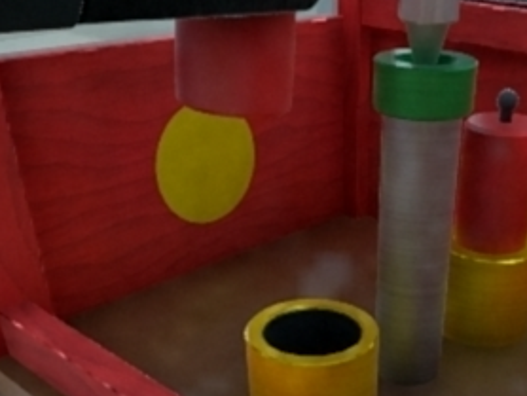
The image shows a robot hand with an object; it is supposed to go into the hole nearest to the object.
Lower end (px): (234, 107)
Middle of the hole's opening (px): (312, 329)
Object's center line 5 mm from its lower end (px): (235, 63)
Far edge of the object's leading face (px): (236, 96)
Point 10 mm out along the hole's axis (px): (311, 267)
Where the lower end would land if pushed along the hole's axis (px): (251, 333)
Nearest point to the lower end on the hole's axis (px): (307, 105)
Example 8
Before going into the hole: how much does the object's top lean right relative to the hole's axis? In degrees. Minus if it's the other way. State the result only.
5.2
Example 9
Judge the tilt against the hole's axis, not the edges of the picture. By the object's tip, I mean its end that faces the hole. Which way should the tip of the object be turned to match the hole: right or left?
Right
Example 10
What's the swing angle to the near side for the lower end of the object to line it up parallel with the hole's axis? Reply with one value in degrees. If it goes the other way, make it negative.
-2.5
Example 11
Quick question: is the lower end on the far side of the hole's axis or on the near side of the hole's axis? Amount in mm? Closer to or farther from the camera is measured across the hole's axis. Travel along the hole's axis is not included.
1 mm to the near side
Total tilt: 5.8°
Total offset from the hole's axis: 9 mm
